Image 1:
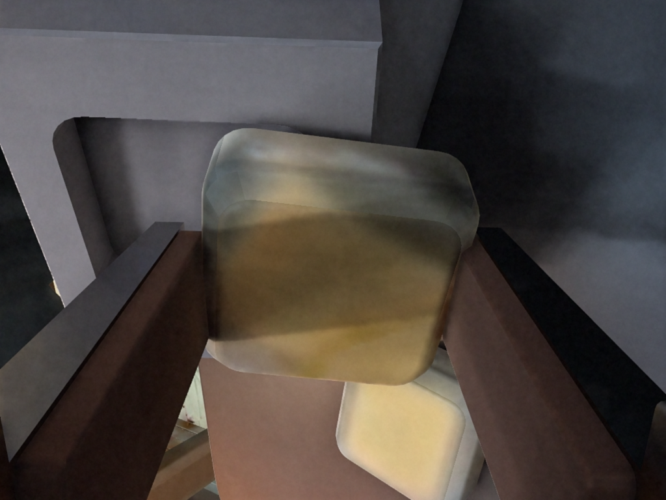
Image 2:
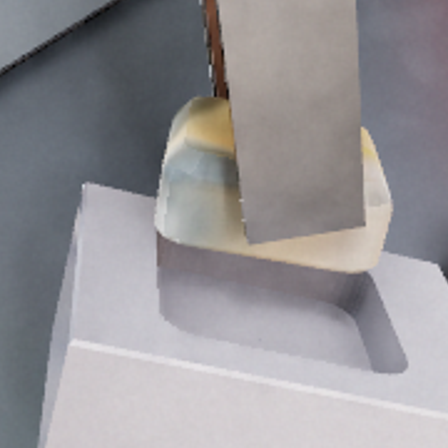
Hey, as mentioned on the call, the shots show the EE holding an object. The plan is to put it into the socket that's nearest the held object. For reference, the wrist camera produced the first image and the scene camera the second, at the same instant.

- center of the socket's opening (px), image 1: [196, 224]
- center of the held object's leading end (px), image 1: [330, 241]
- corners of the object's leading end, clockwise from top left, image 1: [214, 119], [476, 151], [420, 335], [211, 315]
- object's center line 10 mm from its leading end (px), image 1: [330, 287]
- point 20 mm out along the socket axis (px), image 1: [167, 331]
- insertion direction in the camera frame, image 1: [0.02, -0.68, 0.73]
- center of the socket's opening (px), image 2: [276, 292]
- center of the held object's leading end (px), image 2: [265, 217]
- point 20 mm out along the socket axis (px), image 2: [321, 161]
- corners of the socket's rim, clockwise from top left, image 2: [154, 215], [366, 264], [417, 381], [159, 328]
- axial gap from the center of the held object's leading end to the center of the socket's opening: 3.0 mm
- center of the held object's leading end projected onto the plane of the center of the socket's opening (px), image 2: [259, 234]
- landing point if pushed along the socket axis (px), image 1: [331, 228]

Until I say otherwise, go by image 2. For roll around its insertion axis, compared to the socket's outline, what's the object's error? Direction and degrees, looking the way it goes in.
Clockwise 5.7°

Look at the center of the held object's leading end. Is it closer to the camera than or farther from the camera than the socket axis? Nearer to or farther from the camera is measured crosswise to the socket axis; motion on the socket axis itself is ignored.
farther

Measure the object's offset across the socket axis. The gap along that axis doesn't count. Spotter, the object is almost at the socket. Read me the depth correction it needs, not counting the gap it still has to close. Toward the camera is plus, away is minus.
+18.9 mm

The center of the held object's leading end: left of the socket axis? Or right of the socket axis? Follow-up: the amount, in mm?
left, 5.1 mm
